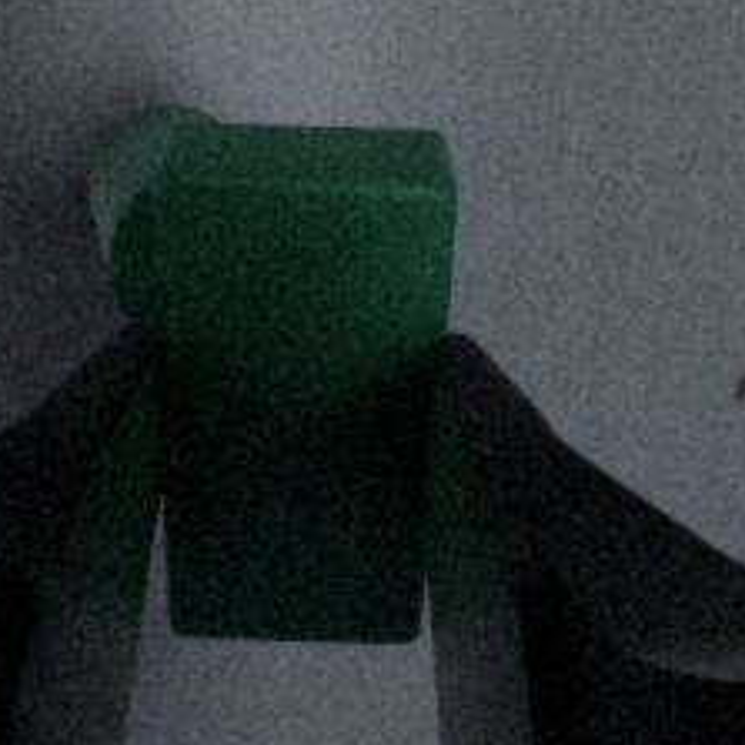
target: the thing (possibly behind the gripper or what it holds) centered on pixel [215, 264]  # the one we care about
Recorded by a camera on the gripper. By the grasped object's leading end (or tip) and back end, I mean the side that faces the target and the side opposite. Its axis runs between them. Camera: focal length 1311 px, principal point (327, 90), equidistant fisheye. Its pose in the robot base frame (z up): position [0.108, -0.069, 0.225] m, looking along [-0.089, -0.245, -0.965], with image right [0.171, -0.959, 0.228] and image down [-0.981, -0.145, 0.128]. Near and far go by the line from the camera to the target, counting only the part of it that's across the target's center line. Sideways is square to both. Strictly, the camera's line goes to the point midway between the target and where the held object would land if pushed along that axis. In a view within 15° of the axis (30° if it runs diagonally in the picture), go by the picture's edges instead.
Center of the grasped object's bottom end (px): (302, 363)
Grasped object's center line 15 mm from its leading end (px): (298, 435)
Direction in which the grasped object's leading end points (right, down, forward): [0.01, -0.33, 0.94]
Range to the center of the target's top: 19.0 cm
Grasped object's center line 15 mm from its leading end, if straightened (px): (332, 408)
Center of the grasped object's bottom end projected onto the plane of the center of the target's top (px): (245, 275)
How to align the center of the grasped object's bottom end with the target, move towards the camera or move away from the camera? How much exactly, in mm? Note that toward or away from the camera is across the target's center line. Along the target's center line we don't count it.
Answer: Towards, 3.9 mm
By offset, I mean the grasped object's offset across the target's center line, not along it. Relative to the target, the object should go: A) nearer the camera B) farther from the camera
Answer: A
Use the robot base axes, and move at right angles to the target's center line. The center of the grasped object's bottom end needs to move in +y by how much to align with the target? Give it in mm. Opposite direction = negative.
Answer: 4.7
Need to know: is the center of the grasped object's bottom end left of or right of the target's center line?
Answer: Right
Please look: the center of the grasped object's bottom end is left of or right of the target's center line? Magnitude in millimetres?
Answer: Right, 2.9 mm
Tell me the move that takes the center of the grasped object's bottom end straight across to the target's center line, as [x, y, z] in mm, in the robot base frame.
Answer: [1.1, 4.7, 0.0]
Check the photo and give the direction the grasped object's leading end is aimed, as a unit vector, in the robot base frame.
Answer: [0.24, -0.19, -0.95]
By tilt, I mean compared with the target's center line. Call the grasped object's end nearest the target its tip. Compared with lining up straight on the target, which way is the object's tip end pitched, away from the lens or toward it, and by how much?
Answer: Toward the lens, 4°
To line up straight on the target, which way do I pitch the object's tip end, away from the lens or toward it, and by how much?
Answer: Away from the lens, 4°
